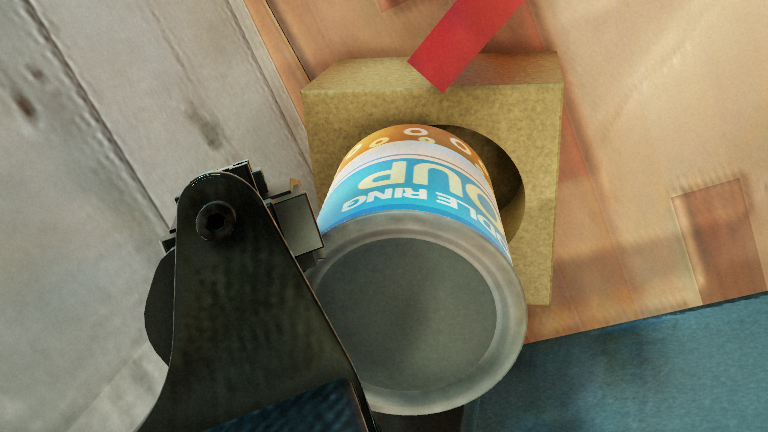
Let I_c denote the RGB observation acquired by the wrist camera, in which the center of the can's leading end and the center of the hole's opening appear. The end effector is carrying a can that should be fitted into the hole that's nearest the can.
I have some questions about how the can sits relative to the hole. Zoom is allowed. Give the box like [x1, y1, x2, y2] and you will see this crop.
[210, 10, 620, 420]
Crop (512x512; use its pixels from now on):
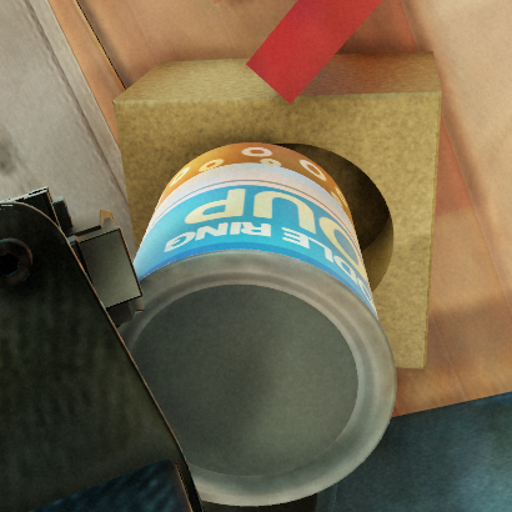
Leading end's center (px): (251, 239)
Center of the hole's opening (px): (291, 238)
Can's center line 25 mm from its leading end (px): (249, 275)
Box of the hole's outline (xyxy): [195, 143, 393, 322]
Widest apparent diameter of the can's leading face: 201 px
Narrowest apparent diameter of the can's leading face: 183 px
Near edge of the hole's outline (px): (323, 148)
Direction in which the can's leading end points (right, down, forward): [0.07, -0.42, 0.90]
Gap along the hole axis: 10 mm
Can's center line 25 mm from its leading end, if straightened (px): (236, 278)
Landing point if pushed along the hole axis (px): (257, 226)
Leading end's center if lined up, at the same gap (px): (287, 252)

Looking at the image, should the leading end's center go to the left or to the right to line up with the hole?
Right

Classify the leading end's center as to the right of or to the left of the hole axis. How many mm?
12 mm left

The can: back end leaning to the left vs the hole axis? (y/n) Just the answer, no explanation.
No

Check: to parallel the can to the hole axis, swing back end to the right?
No

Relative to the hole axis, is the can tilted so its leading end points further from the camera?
Yes

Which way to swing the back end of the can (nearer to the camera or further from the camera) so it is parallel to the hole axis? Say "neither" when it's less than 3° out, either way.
Further

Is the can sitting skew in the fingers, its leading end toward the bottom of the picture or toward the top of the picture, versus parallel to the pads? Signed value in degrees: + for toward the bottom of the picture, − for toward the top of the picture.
-10
